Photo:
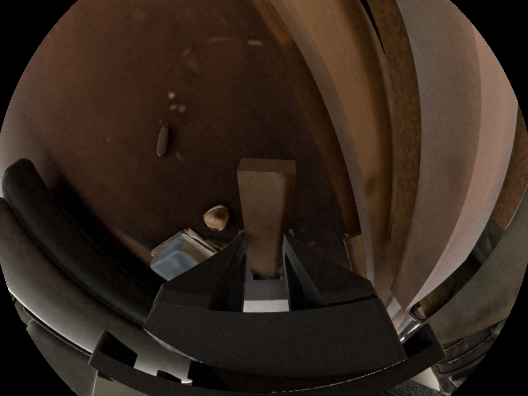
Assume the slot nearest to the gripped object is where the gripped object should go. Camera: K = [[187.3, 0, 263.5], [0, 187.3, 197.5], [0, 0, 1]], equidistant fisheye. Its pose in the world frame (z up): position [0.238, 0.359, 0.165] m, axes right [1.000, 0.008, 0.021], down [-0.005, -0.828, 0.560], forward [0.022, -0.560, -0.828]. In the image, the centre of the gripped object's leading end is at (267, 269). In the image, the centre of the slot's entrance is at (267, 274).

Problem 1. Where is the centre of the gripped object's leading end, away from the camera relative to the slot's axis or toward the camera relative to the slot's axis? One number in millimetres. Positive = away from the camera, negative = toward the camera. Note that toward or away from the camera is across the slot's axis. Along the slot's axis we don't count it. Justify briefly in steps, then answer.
Leading end at (267, 269), slot at (267, 274)
Gap along the axis ≈ 9.0 mm
Pushed straight in, it lands at (266, 274)
Its miss has a component of 0.4 px toward the camera
Scale that way ≈ 0.85 px/mm
Offset = 0.4 / 0.85 = 0.5 mm
Answer: -0.5
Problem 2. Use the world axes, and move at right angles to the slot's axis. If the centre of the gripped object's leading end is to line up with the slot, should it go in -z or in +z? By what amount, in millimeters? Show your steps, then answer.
Move right ≈ 0.3 mm, along [1.00, 0.00, 0.06]
Move away from the camera ≈ 0.5 mm, along [0.06, 0.00, -1.00]
z: 0.3 × 0.06 + 0.5 × -1.0 = -0.5 mm
Answer: -z, 0.5 mm
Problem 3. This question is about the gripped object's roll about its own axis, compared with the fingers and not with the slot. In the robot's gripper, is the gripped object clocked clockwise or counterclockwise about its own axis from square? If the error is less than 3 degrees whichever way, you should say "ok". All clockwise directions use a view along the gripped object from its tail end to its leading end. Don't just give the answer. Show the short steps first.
Across its leading end, its midline runs from (252, 268) to (281, 271)
Square in the fingers, that would run from (252, 270) to (281, 269)
So it's rolled about 7° clockwise
Answer: clockwise
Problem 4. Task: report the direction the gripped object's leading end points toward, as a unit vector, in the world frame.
[0.02, -0.99, -0.15]
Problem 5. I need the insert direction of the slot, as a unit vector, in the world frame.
[0.00, -1.00, 0.00]
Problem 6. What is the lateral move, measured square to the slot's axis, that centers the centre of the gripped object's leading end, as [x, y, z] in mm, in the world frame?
[0.3, 0.0, -0.5]
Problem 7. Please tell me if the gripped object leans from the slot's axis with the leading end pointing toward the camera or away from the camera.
away
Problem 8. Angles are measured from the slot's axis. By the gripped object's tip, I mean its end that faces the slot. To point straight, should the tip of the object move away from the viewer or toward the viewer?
toward
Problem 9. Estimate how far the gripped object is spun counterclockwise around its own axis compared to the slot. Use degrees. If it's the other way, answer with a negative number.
-8
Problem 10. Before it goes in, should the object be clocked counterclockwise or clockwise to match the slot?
counterclockwise
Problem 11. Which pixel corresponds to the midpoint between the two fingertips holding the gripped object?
(264, 239)
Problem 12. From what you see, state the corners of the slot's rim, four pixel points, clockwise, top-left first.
(252, 269), (281, 268), (282, 279), (252, 280)
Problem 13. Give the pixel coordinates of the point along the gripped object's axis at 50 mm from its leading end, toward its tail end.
(267, 240)
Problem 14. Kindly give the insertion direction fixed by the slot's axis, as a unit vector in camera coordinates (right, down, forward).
[-0.01, 0.83, 0.56]
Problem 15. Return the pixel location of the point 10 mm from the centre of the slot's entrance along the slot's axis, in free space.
(267, 268)
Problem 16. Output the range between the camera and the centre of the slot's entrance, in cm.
18.6 cm
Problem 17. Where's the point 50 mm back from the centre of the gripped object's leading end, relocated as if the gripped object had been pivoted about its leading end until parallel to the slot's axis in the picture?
(268, 232)
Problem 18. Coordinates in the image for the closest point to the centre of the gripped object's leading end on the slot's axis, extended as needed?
(267, 269)
